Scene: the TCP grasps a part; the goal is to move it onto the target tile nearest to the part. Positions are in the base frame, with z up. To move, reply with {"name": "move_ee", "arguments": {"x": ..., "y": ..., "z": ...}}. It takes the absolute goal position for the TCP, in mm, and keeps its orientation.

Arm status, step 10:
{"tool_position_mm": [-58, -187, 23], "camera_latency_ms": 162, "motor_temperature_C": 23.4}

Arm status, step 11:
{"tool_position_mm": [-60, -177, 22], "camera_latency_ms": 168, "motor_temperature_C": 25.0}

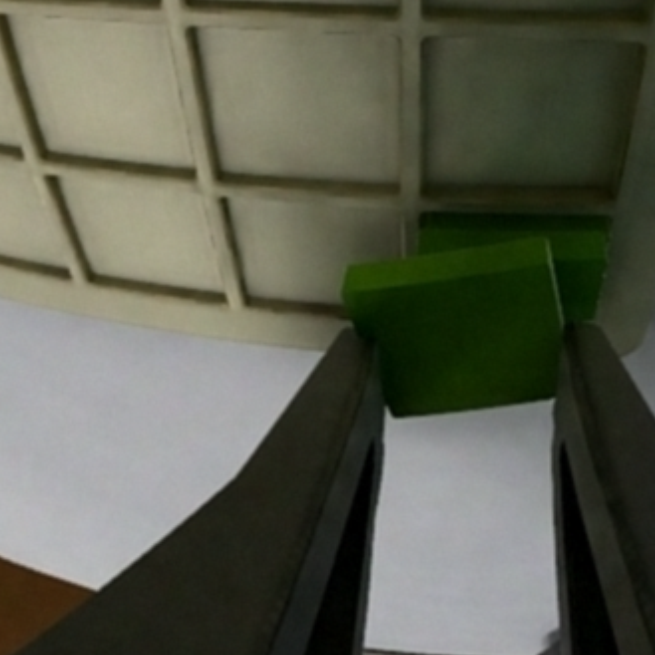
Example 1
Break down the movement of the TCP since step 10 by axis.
[-2, 10, -1]
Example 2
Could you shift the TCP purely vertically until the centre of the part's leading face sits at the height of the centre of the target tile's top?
{"name": "move_ee", "arguments": {"x": -60, "y": -177, "z": 17}}
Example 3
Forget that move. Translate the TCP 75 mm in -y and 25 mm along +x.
{"name": "move_ee", "arguments": {"x": -35, "y": -252, "z": 22}}
